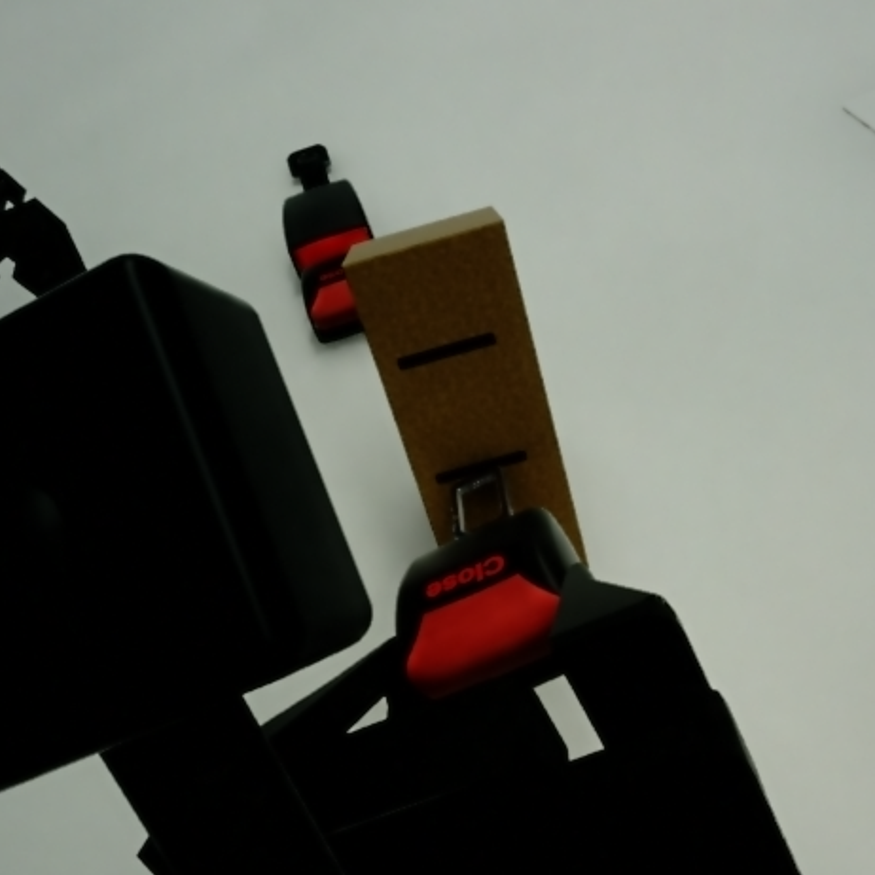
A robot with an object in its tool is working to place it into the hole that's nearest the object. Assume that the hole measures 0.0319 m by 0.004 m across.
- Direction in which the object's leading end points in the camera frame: [-0.12, -0.58, 0.80]
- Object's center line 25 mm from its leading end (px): (482, 520)
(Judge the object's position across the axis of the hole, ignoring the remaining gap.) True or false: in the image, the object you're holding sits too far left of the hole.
True
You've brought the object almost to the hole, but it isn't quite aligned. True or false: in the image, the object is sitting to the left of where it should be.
True
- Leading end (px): (476, 476)
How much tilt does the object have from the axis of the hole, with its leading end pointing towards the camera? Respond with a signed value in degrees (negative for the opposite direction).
10
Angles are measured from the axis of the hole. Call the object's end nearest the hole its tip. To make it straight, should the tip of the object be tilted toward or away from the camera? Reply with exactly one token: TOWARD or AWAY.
AWAY
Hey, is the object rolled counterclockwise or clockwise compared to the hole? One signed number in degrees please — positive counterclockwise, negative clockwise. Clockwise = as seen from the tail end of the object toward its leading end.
12
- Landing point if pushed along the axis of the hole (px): (475, 473)
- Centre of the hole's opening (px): (481, 467)
